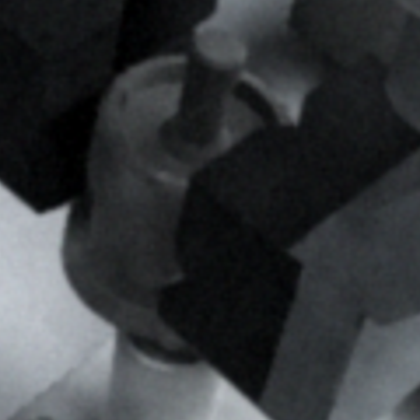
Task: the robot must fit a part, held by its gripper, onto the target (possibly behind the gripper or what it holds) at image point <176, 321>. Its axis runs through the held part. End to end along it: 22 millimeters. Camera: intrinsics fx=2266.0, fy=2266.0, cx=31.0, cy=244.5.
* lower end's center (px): (160, 265)
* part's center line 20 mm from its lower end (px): (213, 69)
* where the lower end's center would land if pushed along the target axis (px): (159, 276)
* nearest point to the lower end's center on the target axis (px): (178, 310)
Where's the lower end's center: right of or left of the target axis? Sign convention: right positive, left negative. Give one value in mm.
-2
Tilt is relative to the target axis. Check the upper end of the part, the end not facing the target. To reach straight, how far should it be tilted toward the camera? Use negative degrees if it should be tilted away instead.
4.1°
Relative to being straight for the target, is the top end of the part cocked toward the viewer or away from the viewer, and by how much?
Away from the viewer, 4.1°
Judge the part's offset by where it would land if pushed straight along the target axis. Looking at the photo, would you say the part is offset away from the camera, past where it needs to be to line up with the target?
Yes
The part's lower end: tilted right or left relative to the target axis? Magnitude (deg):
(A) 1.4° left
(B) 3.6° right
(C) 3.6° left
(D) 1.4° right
C
